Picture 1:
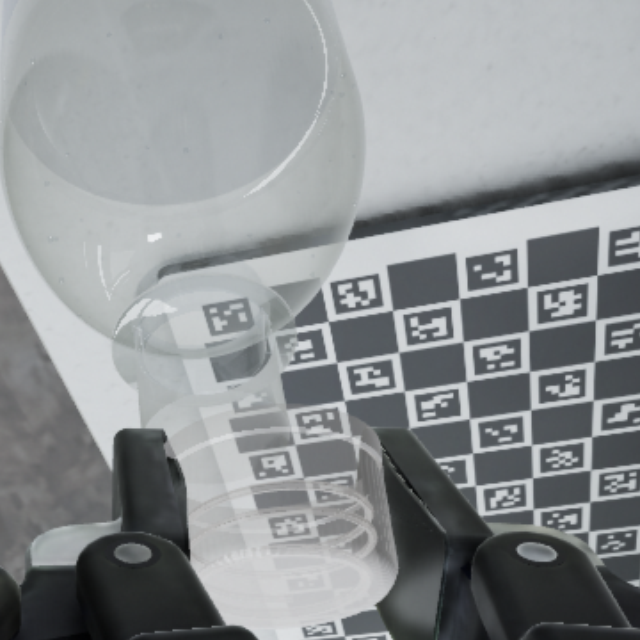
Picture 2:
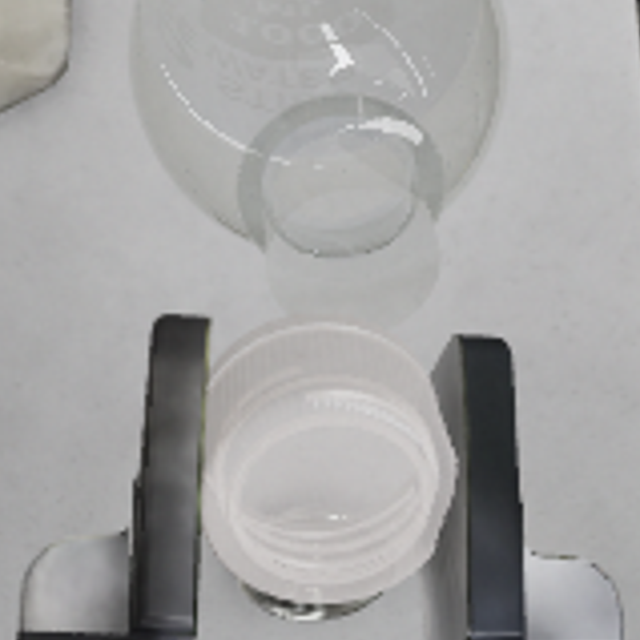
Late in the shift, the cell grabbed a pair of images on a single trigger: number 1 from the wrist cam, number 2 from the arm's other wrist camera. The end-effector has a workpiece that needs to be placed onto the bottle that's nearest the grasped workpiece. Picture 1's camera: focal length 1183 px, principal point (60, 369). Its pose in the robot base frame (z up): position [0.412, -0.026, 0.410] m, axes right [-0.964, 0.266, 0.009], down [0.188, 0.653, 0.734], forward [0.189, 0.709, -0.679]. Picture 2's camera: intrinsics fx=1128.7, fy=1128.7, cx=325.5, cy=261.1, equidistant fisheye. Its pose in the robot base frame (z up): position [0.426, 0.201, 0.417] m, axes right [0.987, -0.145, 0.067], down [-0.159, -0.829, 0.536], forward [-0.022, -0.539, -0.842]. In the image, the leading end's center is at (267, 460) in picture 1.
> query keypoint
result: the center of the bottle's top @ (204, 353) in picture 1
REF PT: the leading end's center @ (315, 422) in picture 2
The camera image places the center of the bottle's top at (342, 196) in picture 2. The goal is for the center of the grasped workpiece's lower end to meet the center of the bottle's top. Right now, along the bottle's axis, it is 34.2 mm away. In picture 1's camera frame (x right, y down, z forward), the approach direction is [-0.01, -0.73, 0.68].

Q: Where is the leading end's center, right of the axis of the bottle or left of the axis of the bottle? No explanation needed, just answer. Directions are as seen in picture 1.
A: right

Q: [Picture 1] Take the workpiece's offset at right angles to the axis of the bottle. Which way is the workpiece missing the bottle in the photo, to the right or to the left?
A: It's missing it to the right.

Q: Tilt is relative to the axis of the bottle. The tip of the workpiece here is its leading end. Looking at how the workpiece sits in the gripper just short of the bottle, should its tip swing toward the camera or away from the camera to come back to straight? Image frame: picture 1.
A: Its tip should swing 10° away from the camera.

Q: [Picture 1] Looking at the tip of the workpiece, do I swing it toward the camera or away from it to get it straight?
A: Away

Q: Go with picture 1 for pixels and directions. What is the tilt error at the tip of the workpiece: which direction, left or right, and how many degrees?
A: Right, 2°

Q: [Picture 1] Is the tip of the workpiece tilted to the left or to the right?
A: The tip is tilted to the right.

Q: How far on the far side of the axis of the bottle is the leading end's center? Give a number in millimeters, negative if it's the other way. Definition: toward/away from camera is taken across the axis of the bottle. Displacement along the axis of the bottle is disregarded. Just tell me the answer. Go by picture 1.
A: -13.0

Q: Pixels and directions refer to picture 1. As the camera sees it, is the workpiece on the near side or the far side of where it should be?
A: the near side
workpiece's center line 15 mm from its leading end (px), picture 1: (278, 560)
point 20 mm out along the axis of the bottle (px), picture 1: (216, 445)
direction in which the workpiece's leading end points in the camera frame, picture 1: [0.00, -0.85, 0.53]
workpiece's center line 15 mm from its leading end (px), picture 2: (327, 486)
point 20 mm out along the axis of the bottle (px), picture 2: (354, 271)
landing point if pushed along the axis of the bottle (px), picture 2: (302, 276)
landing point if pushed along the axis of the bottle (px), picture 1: (239, 291)
